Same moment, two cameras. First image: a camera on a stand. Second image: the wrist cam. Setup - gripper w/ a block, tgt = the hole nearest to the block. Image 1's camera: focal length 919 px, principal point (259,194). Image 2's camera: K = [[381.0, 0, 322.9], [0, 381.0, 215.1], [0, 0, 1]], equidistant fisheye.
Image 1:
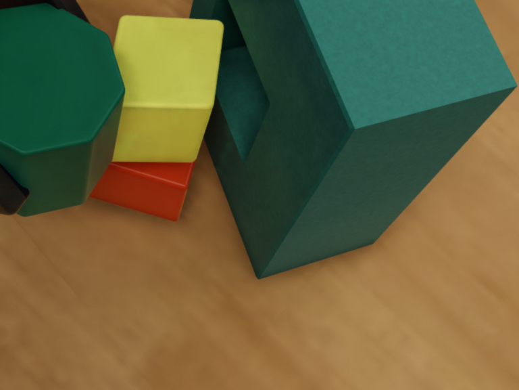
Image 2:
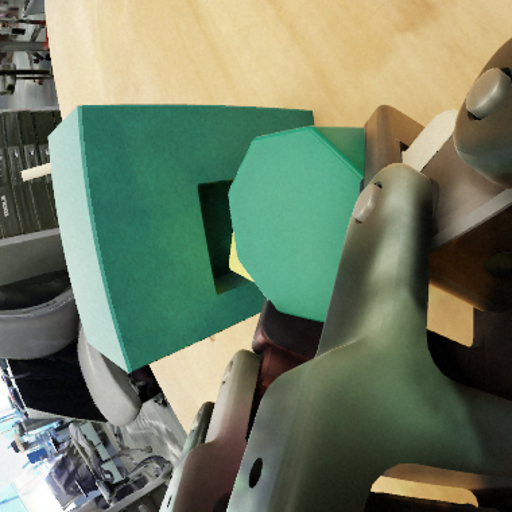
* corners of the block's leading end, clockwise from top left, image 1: (107,27), (128,95), (115,164), (97,104)
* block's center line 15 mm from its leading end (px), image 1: (51,111)
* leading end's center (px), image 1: (111,100)
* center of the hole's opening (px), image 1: (232,78)
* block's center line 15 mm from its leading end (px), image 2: (333,212)
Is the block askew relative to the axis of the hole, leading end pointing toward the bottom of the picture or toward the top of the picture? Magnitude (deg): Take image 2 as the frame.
2° up
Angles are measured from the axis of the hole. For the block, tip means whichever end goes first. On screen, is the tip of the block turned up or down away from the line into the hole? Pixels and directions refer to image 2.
up
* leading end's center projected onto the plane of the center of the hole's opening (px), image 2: (202,218)
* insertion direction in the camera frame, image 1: [0.92, -0.26, 0.30]
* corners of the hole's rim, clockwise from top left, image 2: (197,183), (276,173), (290,266), (216,295)
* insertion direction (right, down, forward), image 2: [-0.79, 0.04, 0.61]
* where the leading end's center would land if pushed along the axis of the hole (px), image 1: (255,66)
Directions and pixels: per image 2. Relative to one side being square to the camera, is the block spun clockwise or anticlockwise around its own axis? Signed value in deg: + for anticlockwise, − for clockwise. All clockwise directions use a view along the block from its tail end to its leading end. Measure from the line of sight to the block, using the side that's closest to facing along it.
9
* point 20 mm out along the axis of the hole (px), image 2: (288,228)
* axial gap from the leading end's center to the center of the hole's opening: 39 mm
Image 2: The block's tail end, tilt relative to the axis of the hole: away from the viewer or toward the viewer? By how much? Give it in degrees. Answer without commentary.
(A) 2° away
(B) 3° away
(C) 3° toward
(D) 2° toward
D
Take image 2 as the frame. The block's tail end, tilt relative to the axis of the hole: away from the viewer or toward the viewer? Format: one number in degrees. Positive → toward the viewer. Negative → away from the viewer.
2
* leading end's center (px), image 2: (287,212)
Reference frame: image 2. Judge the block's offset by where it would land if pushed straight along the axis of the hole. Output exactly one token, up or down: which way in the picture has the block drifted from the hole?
up
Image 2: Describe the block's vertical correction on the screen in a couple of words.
Move it down
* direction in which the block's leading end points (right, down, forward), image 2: [-0.78, 0.00, 0.63]
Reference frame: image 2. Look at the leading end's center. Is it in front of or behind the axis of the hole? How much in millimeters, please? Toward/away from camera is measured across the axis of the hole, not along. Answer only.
20 mm in front
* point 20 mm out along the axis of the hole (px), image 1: (166,93)
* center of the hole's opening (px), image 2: (248,229)
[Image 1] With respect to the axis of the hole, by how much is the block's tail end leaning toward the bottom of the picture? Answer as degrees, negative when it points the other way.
-3
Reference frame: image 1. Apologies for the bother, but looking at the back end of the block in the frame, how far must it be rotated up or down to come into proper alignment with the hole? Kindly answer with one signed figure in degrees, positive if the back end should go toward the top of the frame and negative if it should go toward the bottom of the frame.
-3°
